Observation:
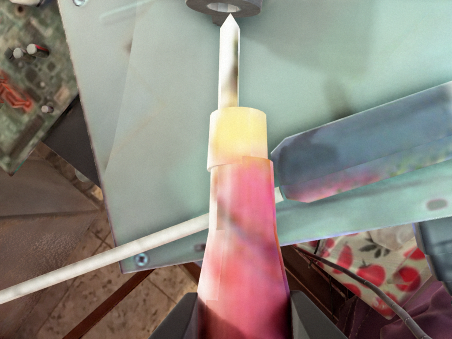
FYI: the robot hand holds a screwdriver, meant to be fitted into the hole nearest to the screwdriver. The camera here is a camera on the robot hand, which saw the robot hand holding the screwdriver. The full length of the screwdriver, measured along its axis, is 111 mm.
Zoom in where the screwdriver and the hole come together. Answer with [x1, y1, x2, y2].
[160, 0, 320, 160]
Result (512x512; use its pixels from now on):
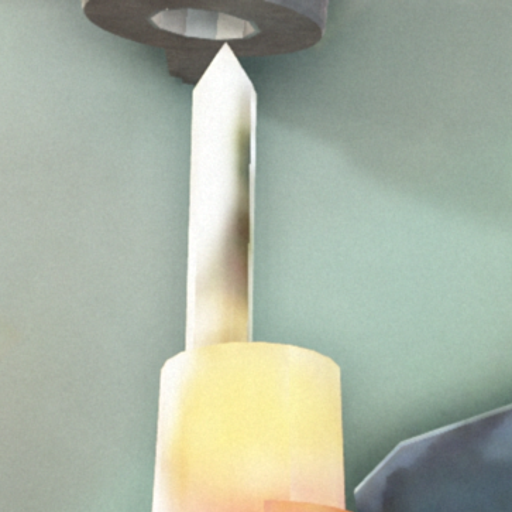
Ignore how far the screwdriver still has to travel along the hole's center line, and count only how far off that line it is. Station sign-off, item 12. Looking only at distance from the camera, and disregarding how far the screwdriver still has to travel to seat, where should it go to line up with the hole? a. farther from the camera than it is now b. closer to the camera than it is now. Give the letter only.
a
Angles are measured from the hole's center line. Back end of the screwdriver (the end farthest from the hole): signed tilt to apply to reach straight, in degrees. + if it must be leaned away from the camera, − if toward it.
18°
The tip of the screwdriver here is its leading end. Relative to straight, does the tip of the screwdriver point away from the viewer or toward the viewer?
away
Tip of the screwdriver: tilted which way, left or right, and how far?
4° to the left
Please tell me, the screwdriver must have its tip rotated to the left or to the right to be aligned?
To the right.
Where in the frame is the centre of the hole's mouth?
(203, 24)
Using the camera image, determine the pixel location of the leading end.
(225, 42)
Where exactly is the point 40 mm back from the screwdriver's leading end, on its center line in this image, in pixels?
(217, 473)
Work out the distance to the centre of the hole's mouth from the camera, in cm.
13.6 cm
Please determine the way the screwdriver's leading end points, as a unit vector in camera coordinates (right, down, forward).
[0.02, -0.98, 0.22]
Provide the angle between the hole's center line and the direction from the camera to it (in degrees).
76 degrees
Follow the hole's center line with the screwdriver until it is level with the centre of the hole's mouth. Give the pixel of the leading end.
(227, 20)
